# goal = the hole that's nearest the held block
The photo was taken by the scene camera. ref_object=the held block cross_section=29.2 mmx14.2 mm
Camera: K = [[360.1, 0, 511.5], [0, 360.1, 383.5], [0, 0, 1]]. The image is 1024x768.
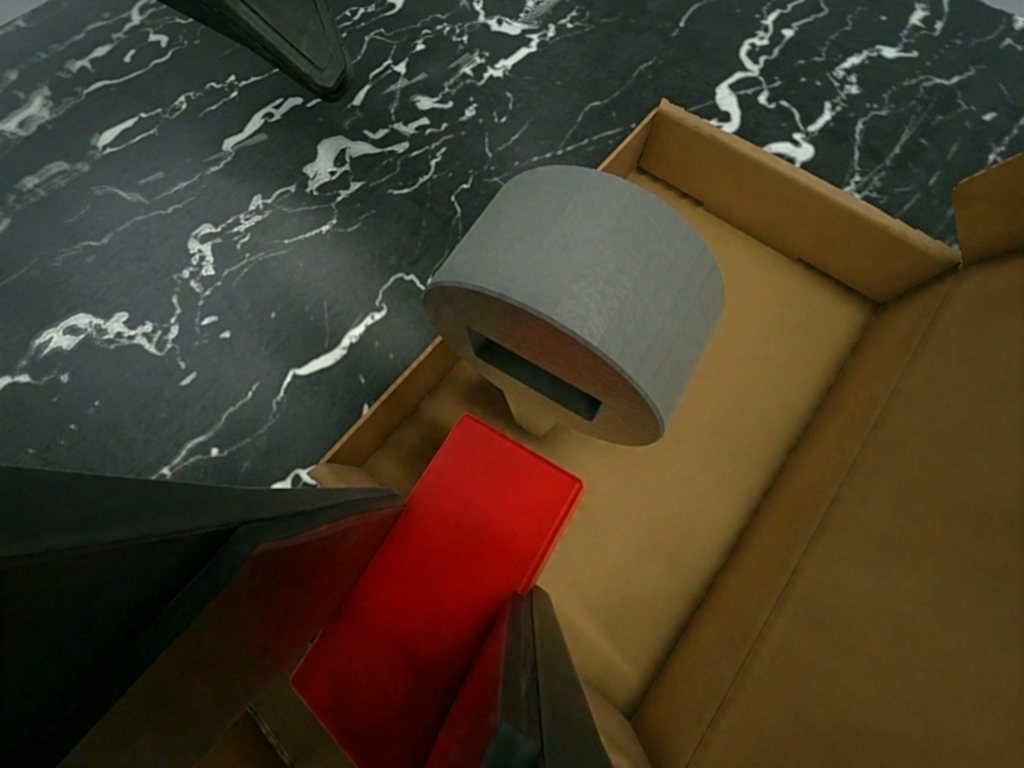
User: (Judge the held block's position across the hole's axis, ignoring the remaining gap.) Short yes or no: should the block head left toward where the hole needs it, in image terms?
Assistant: Yes
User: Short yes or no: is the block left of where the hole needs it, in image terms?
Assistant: No
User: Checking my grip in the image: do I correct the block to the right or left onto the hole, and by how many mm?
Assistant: Left, 7.2 mm
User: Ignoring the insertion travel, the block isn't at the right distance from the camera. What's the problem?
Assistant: It's too far from the camera.
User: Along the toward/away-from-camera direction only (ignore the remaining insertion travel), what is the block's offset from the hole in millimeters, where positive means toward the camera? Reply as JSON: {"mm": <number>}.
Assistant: {"mm": -2.5}
